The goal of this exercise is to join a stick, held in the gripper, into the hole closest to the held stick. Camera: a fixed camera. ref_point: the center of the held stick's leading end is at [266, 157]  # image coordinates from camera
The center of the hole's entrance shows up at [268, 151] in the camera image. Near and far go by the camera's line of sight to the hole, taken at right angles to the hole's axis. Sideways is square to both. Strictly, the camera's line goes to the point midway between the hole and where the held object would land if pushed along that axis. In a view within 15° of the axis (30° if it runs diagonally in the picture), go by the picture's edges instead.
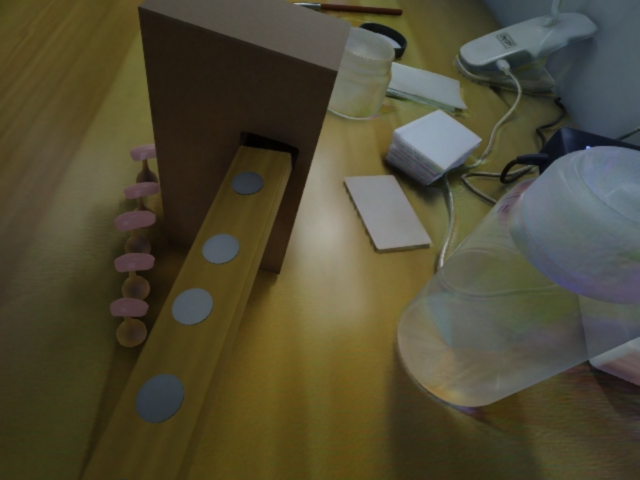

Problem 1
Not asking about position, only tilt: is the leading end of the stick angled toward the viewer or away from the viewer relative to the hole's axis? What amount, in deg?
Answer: 4° toward
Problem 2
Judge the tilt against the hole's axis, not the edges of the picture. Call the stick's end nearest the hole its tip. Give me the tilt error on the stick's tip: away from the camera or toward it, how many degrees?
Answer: Toward the camera, 4°
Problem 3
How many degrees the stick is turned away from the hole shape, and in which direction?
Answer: 12° counterclockwise
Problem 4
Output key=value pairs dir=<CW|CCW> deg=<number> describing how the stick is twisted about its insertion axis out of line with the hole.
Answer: dir=CCW deg=12
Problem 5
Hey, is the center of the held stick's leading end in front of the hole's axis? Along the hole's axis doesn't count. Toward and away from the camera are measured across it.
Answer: Yes
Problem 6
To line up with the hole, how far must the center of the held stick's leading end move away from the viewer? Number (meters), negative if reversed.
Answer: 0.002
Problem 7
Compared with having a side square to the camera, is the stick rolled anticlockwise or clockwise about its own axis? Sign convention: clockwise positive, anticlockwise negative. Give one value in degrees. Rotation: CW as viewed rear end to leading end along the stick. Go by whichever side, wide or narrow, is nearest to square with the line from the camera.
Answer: -21
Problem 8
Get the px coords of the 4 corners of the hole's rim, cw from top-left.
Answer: [240, 129], [299, 147], [294, 171], [238, 154]
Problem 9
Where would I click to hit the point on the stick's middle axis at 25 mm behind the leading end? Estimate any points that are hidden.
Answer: [244, 211]
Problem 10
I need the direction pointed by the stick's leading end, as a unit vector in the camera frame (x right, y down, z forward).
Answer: [0.19, -0.79, 0.58]
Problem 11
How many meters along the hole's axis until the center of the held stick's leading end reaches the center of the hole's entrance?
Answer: 0.005 m
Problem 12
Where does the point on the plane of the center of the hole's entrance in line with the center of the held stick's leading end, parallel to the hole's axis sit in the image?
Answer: [270, 147]
